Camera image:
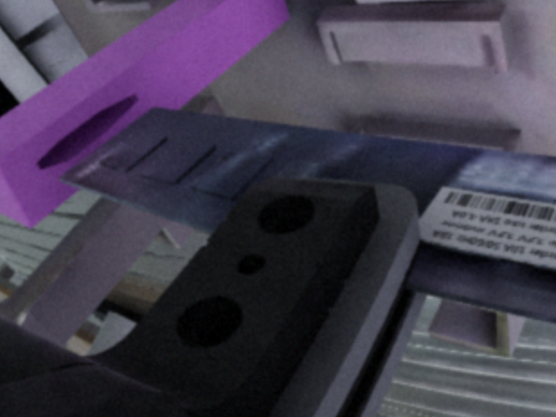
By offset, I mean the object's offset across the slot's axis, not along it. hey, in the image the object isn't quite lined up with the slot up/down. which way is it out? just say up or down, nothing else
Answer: down
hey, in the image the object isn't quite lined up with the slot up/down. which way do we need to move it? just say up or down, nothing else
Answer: up
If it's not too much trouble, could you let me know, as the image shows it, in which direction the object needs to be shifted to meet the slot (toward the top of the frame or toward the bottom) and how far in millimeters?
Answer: Toward the top of the frame, 1.7 mm
